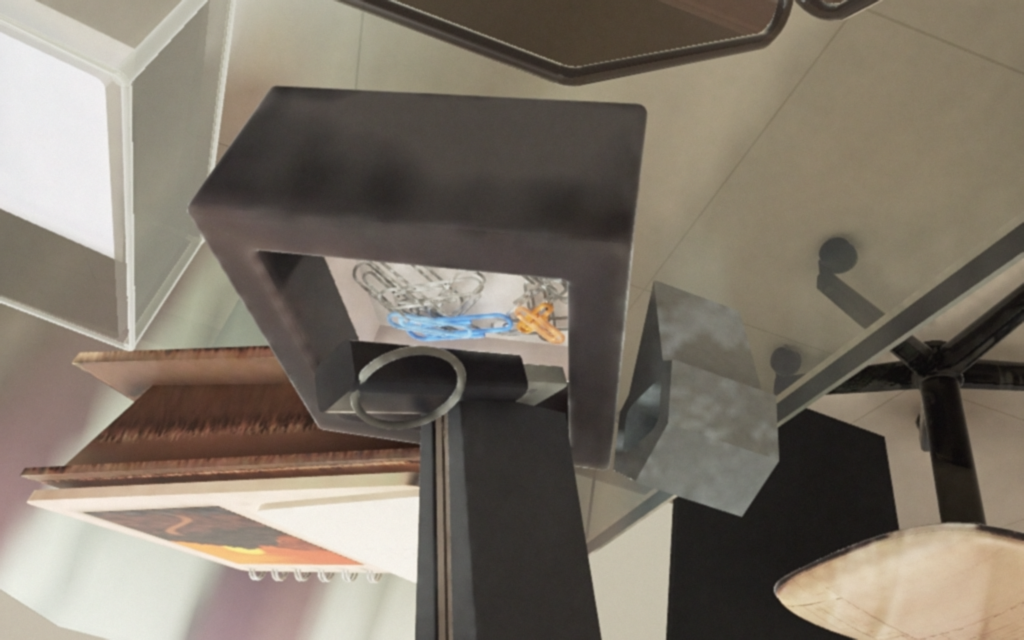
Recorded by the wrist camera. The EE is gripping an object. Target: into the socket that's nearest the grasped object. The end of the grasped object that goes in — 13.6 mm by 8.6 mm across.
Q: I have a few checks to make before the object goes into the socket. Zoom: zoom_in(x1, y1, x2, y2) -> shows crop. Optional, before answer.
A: zoom_in(300, 200, 710, 610)
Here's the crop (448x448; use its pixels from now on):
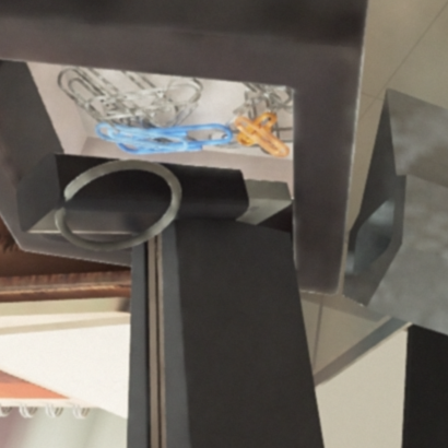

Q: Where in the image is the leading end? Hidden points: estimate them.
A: (269, 204)

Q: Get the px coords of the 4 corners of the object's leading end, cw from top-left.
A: (246, 205), (286, 180), (293, 202), (252, 227)

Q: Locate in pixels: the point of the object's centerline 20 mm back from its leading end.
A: (183, 200)

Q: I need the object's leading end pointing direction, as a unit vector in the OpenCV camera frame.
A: [0.76, 0.10, 0.64]

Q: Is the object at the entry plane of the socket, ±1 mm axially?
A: No

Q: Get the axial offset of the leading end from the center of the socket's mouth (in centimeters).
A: 2.2

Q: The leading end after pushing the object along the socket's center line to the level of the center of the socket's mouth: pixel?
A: (377, 240)

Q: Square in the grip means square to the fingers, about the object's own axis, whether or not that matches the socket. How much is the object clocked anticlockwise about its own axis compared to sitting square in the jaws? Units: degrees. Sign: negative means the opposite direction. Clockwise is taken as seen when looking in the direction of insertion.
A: 2

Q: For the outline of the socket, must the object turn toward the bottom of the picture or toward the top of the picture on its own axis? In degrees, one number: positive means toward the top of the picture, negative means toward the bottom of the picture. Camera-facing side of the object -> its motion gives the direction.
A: 0

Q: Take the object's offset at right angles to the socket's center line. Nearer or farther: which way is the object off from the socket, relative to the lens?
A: Nearer

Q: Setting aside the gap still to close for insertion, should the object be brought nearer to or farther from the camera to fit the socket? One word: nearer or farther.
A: farther

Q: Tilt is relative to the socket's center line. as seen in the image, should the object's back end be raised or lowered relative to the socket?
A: it should be raised.

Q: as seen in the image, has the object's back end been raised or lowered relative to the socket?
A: it's been lowered.

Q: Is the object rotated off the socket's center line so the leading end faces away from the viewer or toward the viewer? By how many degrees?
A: 32° away

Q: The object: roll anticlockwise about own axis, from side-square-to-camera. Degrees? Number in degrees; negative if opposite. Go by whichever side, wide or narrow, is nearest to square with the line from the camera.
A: 25
